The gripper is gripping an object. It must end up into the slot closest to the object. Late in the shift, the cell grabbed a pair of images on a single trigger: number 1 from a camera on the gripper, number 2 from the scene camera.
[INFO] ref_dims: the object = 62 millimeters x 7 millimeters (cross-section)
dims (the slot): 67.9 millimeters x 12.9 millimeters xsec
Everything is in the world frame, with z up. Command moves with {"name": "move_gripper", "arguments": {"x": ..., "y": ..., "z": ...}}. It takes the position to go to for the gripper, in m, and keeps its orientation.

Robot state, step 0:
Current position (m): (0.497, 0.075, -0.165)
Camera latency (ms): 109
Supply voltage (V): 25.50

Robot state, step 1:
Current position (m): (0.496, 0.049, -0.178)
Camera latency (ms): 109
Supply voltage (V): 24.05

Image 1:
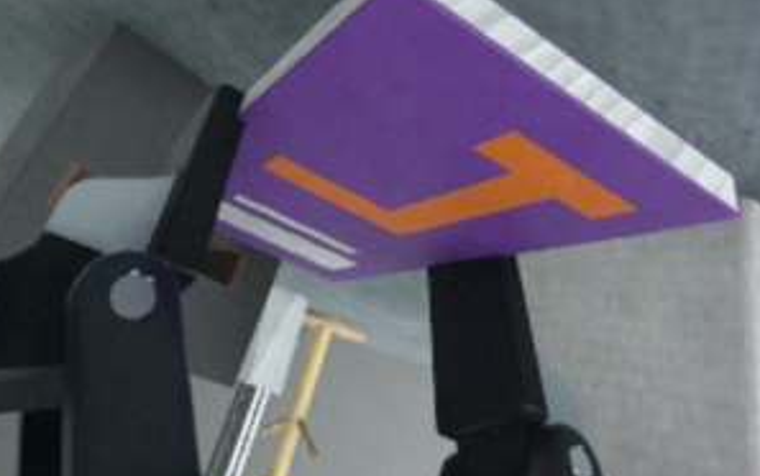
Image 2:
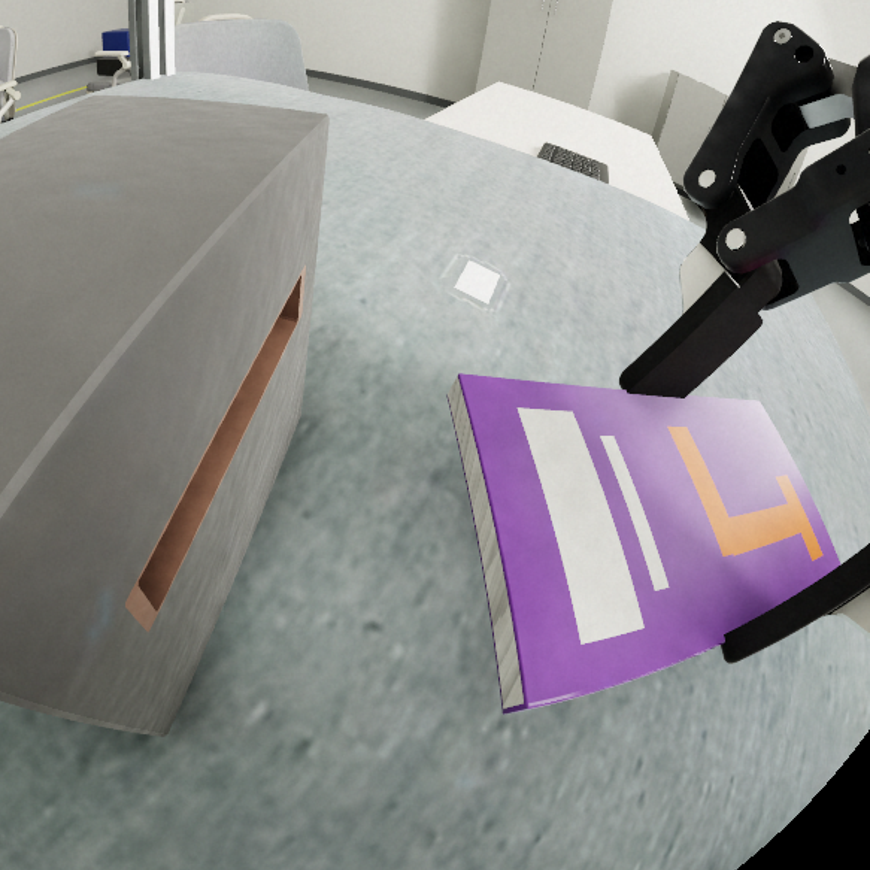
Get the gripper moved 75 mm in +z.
{"name": "move_gripper", "arguments": {"x": 0.496, "y": 0.049, "z": -0.103}}
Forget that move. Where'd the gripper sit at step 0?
(0.497, 0.075, -0.165)
